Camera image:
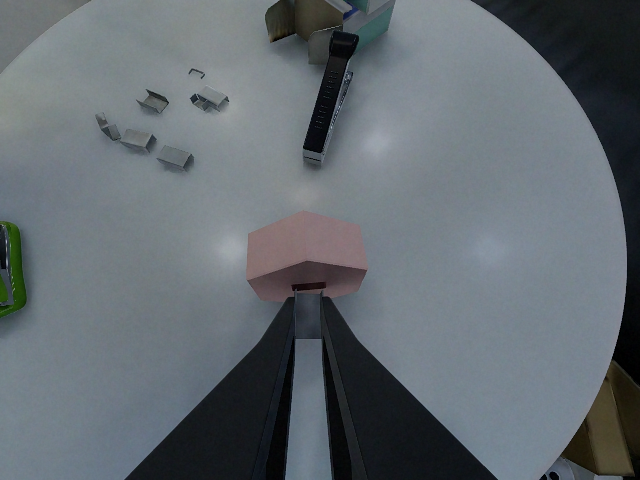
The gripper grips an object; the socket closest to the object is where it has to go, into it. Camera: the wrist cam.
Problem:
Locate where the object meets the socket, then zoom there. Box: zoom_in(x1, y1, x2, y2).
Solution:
zoom_in(250, 250, 350, 350)
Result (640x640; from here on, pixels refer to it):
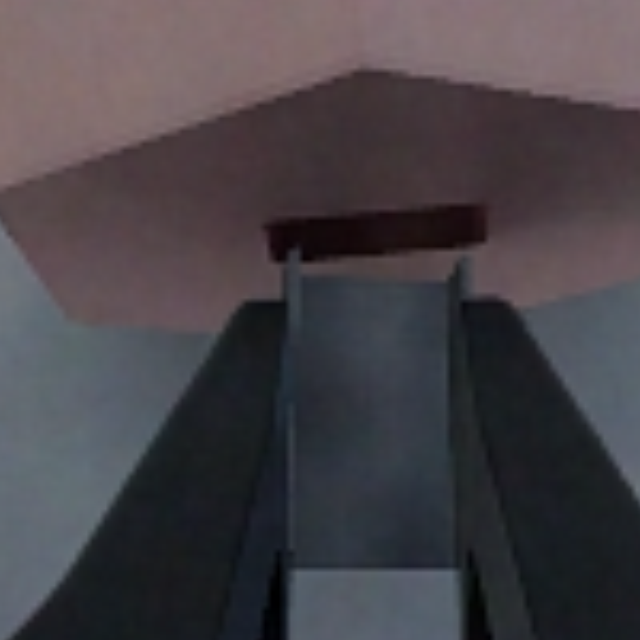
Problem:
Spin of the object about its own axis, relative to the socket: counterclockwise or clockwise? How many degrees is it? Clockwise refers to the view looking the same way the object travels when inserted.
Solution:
clockwise, 11°
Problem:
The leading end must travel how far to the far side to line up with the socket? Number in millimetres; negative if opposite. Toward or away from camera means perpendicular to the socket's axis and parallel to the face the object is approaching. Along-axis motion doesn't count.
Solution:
0
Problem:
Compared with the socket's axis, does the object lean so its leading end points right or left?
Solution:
right
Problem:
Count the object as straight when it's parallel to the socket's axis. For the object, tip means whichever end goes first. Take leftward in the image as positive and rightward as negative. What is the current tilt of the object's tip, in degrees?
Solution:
-4°
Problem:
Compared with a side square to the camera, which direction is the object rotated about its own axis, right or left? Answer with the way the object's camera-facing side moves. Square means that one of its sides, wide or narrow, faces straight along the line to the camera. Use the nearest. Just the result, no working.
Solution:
right
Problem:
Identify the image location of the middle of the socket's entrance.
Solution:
(378, 234)
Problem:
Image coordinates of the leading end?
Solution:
(374, 266)
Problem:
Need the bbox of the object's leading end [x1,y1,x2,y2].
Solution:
[280, 248, 470, 283]
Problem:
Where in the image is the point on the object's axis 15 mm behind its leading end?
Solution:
(376, 489)
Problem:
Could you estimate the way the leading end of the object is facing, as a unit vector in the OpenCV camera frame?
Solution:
[-0.03, -0.86, 0.51]
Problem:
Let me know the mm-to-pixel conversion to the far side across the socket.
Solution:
4.7
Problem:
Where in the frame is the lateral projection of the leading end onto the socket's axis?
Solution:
(381, 267)
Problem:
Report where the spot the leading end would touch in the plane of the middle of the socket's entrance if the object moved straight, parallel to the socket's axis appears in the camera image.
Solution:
(371, 233)
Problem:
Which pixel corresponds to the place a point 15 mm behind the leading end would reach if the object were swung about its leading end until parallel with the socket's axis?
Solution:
(391, 489)
